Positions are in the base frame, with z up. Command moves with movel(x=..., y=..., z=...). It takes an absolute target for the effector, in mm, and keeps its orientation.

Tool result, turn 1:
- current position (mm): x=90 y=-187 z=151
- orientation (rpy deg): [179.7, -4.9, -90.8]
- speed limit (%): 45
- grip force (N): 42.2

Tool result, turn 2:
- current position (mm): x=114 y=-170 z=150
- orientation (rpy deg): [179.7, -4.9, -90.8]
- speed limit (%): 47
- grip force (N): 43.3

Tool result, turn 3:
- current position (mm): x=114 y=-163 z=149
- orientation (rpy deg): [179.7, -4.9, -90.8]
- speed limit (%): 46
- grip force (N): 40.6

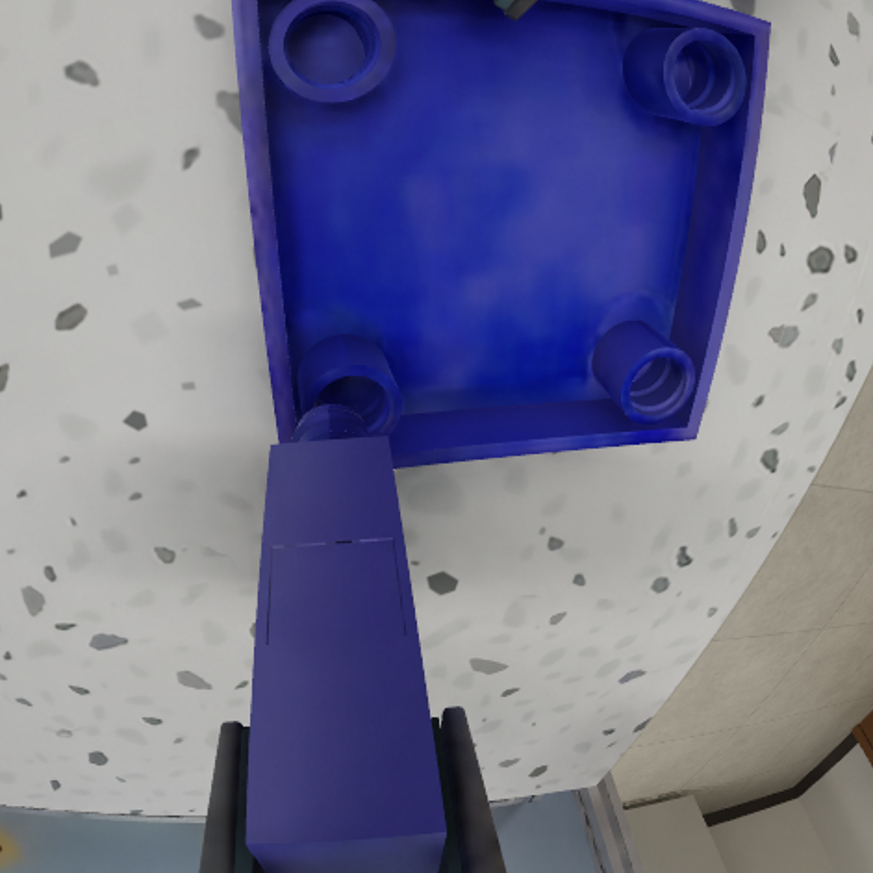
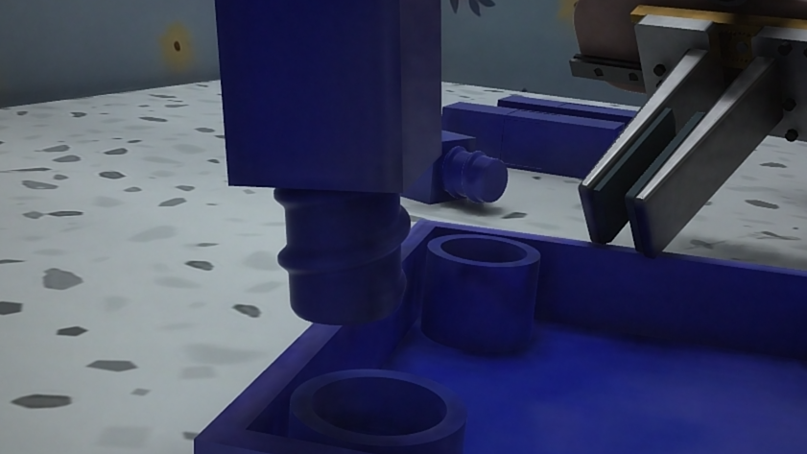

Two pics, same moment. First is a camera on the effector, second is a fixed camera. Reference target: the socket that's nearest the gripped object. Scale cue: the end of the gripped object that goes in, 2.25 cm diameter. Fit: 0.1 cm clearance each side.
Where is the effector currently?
x=114 y=-163 z=149
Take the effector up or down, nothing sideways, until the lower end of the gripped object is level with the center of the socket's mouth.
movel(x=114, y=-163, z=132)
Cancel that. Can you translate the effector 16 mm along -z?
movel(x=114, y=-163, z=133)
